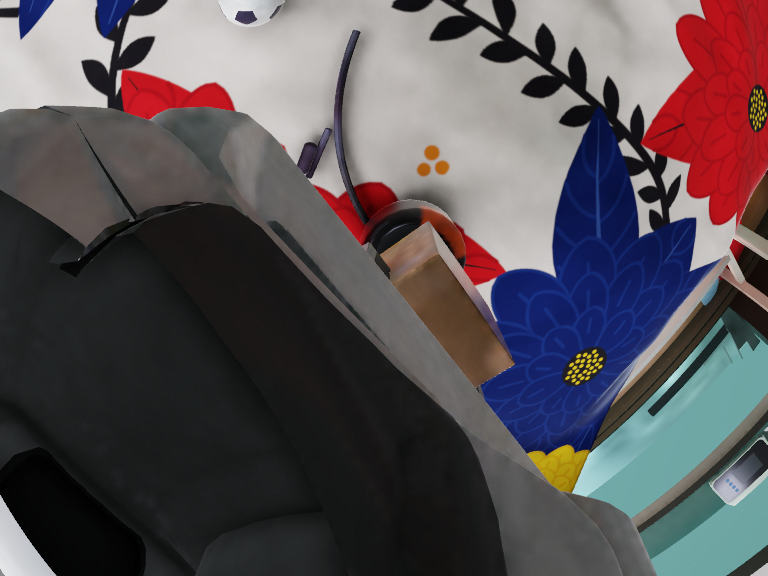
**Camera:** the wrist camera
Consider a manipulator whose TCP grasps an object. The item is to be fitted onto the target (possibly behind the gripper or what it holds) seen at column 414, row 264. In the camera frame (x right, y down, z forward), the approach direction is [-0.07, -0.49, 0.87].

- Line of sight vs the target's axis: 26.9 degrees
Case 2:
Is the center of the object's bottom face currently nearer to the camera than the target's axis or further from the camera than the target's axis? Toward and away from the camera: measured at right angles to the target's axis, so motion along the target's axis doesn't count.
Further
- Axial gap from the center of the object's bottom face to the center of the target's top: 15.8 mm
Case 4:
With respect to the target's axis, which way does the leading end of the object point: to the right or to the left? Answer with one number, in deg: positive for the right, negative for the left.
4.4
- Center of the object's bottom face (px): (414, 295)
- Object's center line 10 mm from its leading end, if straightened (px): (417, 305)
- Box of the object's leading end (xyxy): [337, 220, 488, 360]
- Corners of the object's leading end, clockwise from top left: (337, 284), (428, 220), (488, 306), (402, 360)
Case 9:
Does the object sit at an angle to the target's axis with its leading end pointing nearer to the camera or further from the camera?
Further
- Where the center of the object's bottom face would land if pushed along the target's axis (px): (410, 282)
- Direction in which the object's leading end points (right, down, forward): [0.05, -0.38, 0.93]
